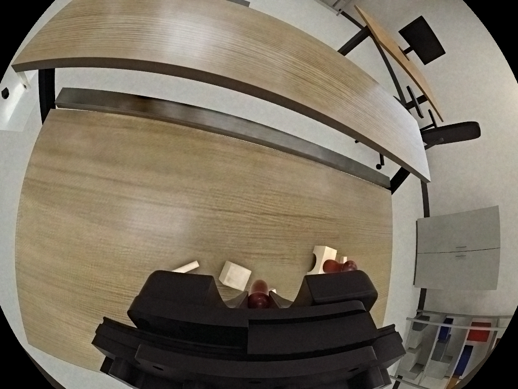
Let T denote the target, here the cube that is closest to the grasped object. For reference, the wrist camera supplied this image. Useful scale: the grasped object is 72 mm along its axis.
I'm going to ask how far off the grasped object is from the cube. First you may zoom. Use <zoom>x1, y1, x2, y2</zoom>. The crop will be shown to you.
<zoom>200, 220, 340, 360</zoom>
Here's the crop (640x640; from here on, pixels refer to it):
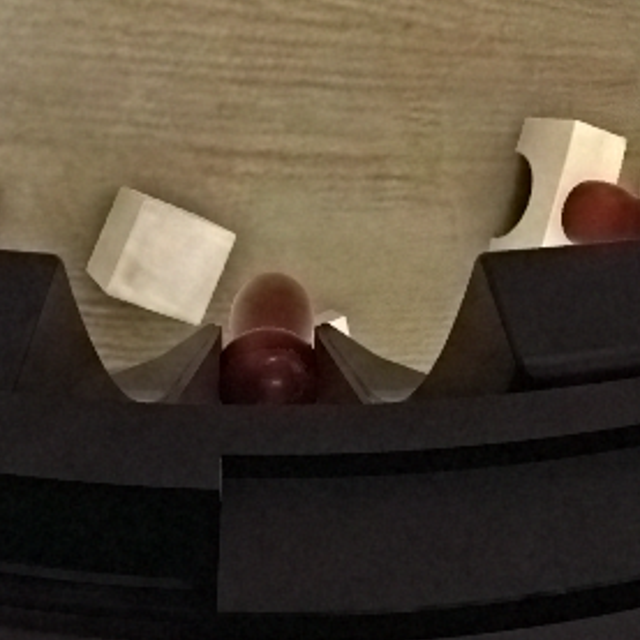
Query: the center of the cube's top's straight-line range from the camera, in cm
25.2 cm
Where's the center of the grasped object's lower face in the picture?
(272, 306)
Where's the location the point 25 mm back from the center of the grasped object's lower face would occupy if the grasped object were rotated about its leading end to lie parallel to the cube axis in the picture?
(319, 333)
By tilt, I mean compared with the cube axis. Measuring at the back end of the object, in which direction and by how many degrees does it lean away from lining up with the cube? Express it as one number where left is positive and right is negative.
+24°
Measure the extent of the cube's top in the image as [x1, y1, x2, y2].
[106, 199, 238, 327]
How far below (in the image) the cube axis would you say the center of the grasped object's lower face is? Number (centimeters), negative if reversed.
0.28
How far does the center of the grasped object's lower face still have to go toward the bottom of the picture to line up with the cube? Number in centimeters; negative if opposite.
-0.28
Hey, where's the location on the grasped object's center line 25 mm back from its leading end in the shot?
(272, 330)
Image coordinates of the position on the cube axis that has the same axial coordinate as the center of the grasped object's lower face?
(224, 300)
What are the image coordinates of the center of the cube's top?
(174, 265)
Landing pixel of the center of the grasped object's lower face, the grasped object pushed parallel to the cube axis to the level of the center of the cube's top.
(216, 271)
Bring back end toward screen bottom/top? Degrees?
Toward screen bottom, 4°
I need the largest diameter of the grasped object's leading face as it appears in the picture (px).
74
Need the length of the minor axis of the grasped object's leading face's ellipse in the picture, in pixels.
69
